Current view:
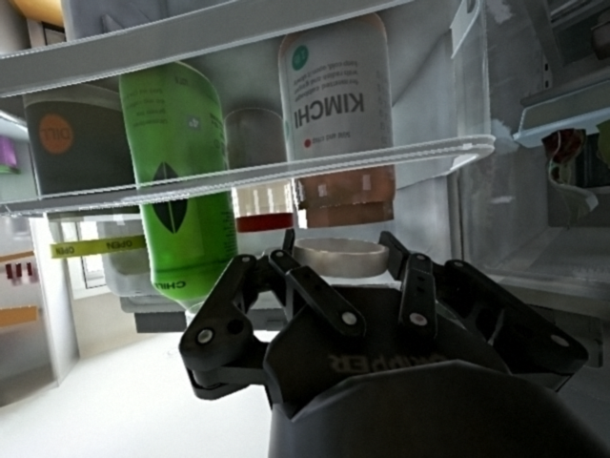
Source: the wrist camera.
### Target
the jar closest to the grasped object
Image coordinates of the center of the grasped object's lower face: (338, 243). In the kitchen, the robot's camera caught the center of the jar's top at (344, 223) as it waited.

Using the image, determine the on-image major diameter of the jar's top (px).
94 px
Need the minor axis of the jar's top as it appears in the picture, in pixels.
4 px
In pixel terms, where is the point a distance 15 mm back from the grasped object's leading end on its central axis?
(337, 262)
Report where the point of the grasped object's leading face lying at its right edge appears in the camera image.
(387, 246)
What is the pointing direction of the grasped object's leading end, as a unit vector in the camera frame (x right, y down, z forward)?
[0.03, -1.00, -0.09]
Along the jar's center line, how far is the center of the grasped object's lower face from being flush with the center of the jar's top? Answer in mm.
15.9 mm
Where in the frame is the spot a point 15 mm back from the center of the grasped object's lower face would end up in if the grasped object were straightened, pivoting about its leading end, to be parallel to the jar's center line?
(339, 262)
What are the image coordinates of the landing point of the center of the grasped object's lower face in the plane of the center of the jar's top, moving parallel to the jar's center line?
(336, 223)
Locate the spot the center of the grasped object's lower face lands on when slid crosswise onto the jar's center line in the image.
(346, 244)
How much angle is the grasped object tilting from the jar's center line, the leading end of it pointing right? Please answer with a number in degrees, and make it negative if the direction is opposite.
8
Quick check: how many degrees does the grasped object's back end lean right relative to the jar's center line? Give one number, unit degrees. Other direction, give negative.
-8
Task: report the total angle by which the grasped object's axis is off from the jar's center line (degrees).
8°
